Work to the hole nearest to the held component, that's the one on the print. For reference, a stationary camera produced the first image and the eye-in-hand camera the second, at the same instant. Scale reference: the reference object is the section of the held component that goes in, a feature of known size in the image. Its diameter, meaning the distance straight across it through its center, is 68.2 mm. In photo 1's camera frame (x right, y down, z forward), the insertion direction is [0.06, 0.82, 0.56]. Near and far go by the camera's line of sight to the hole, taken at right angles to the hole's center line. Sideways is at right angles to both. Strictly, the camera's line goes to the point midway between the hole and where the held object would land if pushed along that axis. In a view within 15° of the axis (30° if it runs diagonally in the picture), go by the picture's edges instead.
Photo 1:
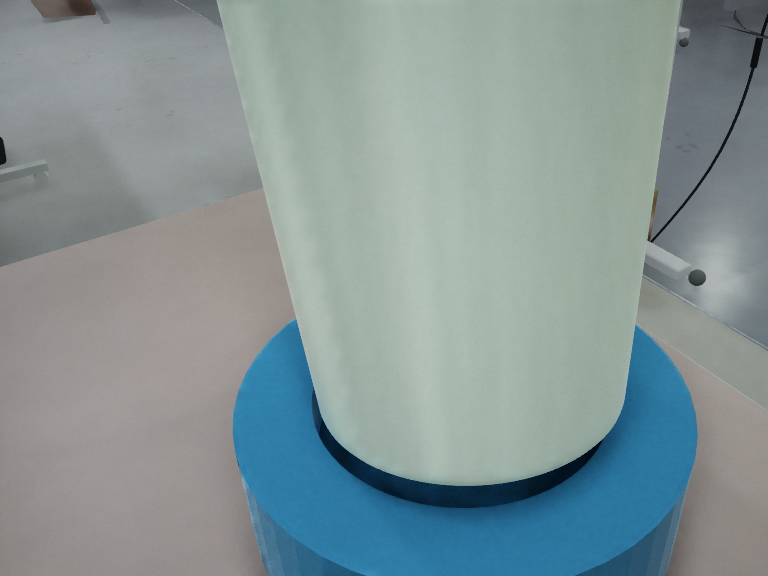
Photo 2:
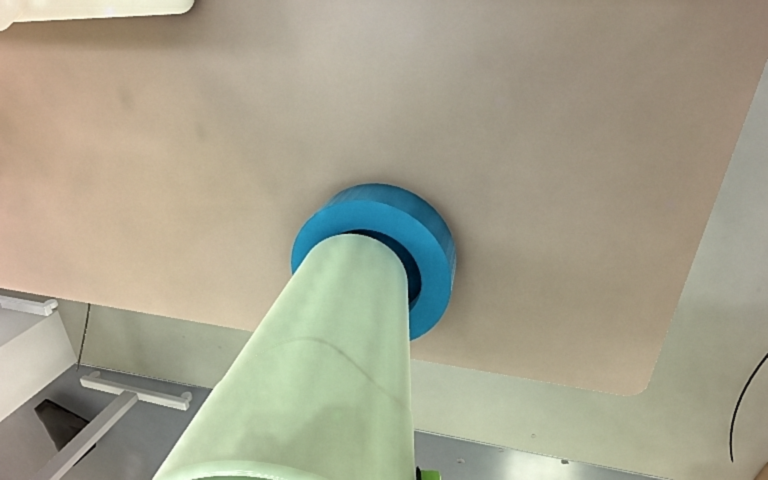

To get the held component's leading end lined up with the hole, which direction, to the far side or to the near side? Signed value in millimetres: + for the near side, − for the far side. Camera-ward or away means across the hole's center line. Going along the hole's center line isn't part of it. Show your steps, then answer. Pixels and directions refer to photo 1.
Photo 1: leading end at (469, 389), hole at (458, 389)
Photo 2: leading end at (354, 279), hole at (367, 278)
Let g be the gap along the axis, d the offset away from photo 1's camera, and s the offset to the right in photo 1
s ≈ 2.6 mm
In photo 1 it looks 0.1 mm out along the axis: 0.74 g + 0.67 d - 0.01 s = 0.1
In photo 2 it looks -7.1 mm across the axis (right is positive): 0.98 d - 0.2 s = -7.1
Solving: g = 6.2 mm, d = -6.7 mm
So: -6.7

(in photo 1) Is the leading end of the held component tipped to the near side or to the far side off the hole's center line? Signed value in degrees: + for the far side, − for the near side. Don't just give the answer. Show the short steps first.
If it were straight, the held component would be seen about 48° from end-on
It's seen about 56° from end-on
Its back end leans 56 - 48 = 8° to the far side, so its leading end points to the near side
So: -8

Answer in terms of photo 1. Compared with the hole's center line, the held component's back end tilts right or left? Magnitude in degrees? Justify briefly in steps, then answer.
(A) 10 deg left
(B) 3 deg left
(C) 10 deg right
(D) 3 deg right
Leading end at (469, 389)
50 mm back along its center line: (454, 175)
If it were straight, that would be at (470, 188)
The difference has a component of 16.1 px left
At about 5.29 px/mm, that's 16.1 / 5.29 = 3.0 mm
Its back end leans asin(3.0 / 50) = 3° that way, so its leading end points right
So: B

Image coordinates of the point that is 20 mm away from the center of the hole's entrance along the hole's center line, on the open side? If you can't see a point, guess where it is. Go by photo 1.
(457, 322)

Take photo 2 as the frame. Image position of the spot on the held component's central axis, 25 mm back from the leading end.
(347, 303)

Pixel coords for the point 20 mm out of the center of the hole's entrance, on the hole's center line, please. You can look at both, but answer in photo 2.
(358, 295)

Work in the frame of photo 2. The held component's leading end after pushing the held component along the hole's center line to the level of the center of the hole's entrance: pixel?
(357, 274)

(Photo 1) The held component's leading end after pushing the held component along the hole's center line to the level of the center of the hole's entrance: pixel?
(469, 410)
